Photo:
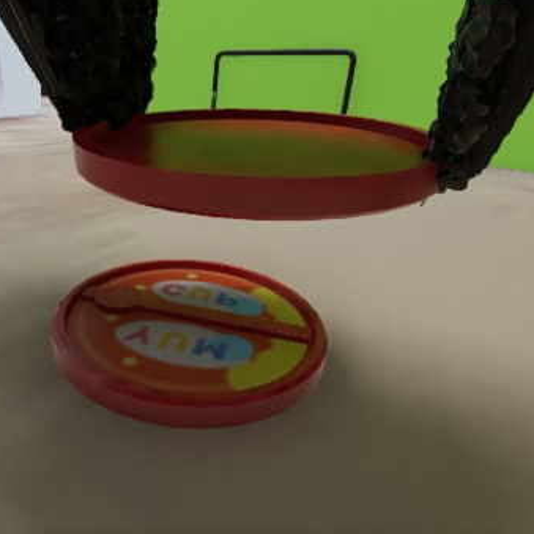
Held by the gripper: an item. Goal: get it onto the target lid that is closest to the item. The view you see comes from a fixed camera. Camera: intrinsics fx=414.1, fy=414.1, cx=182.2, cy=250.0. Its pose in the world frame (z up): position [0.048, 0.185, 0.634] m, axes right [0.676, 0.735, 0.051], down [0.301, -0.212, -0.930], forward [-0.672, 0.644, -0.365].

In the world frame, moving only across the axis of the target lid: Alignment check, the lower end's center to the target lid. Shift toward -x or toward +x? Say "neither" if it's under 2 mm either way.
-x
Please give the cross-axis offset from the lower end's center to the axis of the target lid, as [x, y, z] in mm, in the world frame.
[-9.8, -0.5, 0.0]
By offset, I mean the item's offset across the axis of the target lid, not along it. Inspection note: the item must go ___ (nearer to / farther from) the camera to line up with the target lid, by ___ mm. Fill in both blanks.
Farther from, 6.1 mm
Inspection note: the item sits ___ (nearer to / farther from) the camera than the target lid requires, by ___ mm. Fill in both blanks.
Nearer to, 6.1 mm
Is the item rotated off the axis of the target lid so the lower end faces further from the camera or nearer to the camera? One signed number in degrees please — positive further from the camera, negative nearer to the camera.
4.4
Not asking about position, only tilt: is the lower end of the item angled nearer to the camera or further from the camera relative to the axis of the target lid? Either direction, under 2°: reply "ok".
Further
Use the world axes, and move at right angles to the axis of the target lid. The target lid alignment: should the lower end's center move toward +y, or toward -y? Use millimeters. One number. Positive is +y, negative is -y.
-0.5
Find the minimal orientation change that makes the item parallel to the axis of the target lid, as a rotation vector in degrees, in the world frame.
[-5, -1, 0]
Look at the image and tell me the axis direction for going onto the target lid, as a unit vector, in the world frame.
[0.00, 0.00, -1.00]
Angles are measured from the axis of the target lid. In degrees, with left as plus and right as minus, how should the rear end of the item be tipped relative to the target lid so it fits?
-2.5°
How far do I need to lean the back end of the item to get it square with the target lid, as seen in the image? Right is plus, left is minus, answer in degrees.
2.5°
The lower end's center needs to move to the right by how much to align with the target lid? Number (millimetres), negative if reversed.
-7.7
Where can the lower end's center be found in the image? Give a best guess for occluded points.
[249, 160]
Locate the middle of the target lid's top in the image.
[190, 309]
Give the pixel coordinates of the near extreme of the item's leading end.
[260, 223]
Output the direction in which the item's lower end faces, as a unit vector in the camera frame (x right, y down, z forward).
[0.00, 0.90, 0.43]
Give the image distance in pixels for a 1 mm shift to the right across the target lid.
5.3
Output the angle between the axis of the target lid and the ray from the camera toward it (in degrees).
60.6°
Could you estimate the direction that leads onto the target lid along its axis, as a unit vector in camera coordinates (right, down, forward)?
[-0.05, 0.93, 0.36]
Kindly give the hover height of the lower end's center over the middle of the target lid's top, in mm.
29.2 mm
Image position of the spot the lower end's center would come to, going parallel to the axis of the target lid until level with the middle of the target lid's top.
[231, 330]
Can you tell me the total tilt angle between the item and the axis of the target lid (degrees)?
5.1°
